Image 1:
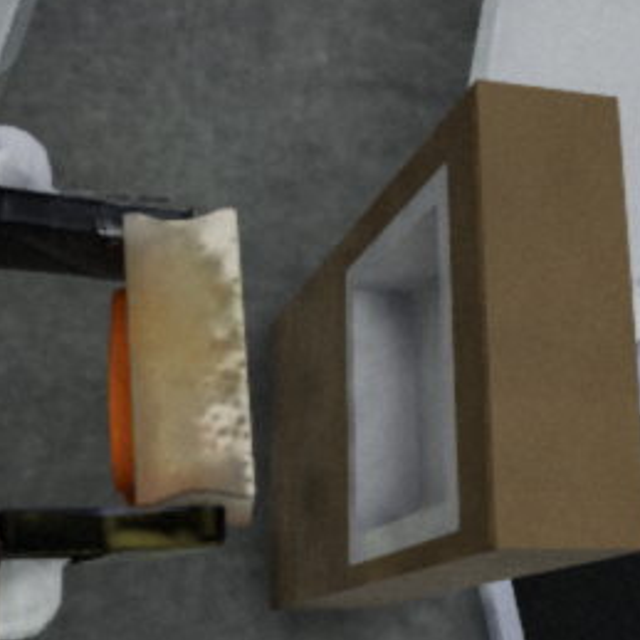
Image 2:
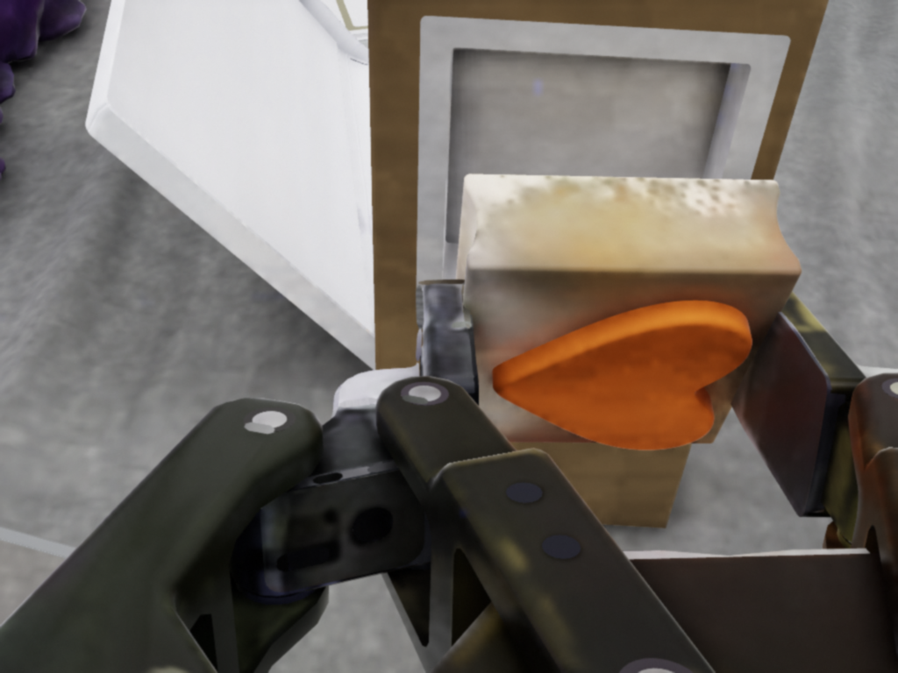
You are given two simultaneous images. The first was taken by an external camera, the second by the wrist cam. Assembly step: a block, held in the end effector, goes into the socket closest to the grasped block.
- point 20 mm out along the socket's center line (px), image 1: (289, 376)
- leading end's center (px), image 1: (244, 378)
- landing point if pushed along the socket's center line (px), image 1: (395, 384)
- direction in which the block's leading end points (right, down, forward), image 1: [0.98, -0.06, 0.19]
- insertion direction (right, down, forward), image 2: [0.05, -0.69, 0.72]
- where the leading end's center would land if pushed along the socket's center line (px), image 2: (587, 180)
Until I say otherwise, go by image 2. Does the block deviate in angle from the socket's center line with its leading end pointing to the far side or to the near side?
near side
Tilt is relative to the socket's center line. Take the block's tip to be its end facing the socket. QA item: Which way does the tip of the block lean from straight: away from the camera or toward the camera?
The tip leans 11° toward the camera.
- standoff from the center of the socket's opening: 28.5 mm
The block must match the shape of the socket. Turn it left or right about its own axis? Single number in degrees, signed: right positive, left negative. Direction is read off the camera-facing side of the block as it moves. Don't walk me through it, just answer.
-1
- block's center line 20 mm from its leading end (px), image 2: (608, 375)
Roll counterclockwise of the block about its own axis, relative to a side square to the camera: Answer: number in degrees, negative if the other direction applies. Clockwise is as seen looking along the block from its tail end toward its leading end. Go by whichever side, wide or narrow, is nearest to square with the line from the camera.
-14
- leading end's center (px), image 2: (595, 277)
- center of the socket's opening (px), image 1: (393, 380)
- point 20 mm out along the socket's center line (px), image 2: (586, 250)
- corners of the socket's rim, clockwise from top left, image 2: (451, 47), (752, 64), (690, 297), (441, 282)
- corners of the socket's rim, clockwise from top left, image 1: (436, 201), (446, 500), (356, 536), (353, 288)
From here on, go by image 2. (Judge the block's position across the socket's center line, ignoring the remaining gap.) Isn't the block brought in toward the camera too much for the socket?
Yes
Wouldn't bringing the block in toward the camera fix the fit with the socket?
No
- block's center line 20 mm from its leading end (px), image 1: (129, 386)
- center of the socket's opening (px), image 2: (581, 184)
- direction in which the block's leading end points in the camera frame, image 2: [-0.02, -0.82, 0.58]
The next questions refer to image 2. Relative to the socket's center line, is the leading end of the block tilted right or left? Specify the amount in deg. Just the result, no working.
left, 2°
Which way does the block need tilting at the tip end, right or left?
Right
